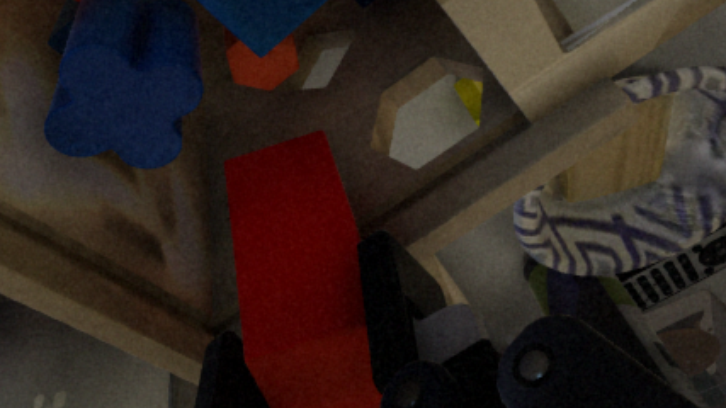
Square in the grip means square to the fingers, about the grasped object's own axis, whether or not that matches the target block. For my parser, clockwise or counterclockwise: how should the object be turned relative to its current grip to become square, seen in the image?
counterclockwise
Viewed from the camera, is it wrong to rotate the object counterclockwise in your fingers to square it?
No
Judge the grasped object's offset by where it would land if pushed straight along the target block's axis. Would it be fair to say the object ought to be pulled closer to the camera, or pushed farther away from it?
pulled
